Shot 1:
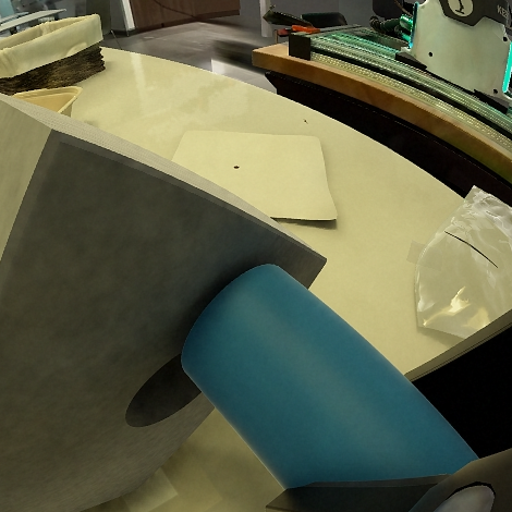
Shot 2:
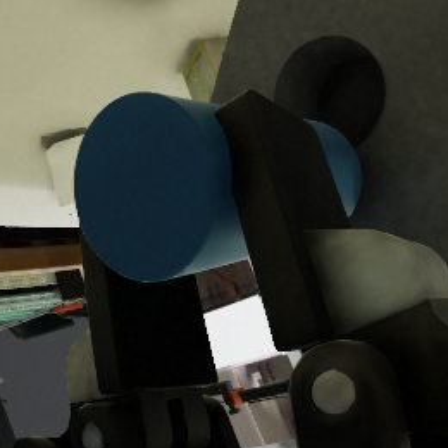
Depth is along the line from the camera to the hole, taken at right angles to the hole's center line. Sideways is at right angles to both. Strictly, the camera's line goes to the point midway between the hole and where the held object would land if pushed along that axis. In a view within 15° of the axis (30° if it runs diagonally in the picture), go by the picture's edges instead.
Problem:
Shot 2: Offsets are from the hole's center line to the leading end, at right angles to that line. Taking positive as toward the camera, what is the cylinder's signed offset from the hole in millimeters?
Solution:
-1.0 mm
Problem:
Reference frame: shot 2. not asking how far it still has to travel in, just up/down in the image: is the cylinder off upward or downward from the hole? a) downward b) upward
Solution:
a
